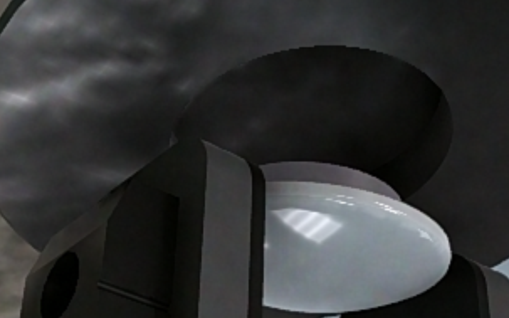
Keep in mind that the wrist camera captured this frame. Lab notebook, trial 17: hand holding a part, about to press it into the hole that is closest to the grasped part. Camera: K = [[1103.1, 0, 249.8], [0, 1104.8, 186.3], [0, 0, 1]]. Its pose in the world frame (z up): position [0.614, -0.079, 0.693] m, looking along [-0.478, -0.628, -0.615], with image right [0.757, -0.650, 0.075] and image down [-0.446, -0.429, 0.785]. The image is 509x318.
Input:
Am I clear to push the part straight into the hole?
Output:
No. Tilt the part's tail end 11° right and 11° toward the camera, pivoting on its leading end. Move the part 0.8 mm right and 3.5 mm toward the camera. Then push it straight in.
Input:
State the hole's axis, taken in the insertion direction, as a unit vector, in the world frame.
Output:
[0.00, 0.00, -1.00]
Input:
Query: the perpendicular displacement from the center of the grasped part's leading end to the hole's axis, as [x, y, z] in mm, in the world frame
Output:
[2.6, 2.5, 0.0]
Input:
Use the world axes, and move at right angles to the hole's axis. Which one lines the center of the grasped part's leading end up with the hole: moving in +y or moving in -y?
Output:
+y
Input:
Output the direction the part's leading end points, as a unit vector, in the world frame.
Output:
[0.27, 0.05, -0.96]
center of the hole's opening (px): [311, 147]
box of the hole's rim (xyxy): [169, 45, 452, 231]
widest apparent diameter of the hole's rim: 286 px
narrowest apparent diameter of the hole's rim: 182 px
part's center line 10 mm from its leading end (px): [304, 291]
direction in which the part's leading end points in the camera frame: [0.10, -0.90, 0.43]
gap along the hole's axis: 4.7 mm
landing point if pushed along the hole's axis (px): [306, 169]
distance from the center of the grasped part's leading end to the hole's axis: 3.6 mm
